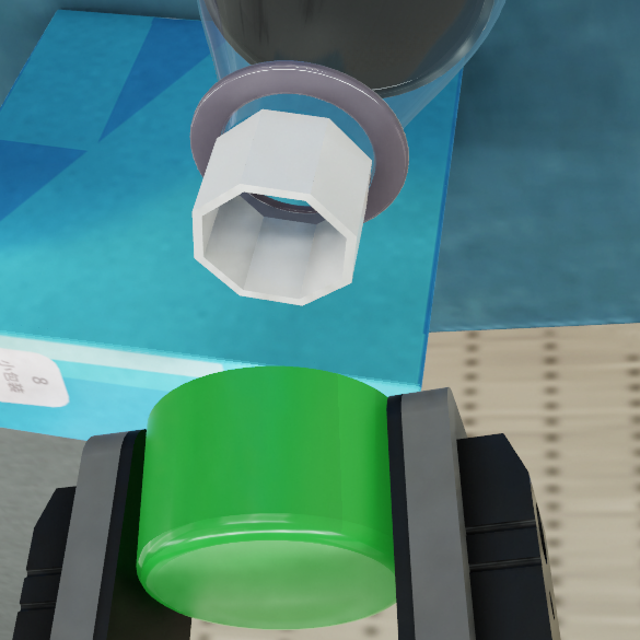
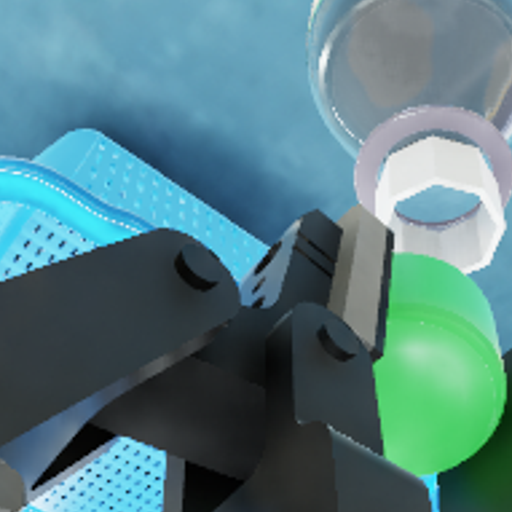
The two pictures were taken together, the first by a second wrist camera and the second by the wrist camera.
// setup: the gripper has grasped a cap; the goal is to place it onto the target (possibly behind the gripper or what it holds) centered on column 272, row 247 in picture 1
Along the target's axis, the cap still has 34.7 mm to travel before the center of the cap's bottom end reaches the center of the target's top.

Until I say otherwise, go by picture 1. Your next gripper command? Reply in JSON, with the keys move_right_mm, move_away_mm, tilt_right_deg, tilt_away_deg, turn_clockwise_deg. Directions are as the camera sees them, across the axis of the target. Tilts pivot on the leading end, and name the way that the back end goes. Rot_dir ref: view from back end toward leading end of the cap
{"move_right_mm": -6.1, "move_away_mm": 6.6, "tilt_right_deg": -11, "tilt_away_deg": -4, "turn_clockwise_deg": 0}
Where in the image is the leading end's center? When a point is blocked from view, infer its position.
(275, 433)
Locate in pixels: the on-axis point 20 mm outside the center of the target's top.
(244, 356)
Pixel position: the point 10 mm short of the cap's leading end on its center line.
(275, 511)
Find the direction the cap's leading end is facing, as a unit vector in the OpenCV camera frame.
[0.03, -0.82, 0.57]
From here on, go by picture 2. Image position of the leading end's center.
(401, 337)
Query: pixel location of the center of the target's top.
(440, 232)
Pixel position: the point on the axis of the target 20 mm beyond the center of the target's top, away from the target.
(446, 296)
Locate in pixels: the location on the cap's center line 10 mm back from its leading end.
(403, 369)
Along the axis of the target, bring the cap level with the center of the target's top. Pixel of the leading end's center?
(397, 218)
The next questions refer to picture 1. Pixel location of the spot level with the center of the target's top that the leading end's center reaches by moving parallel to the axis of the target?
(322, 227)
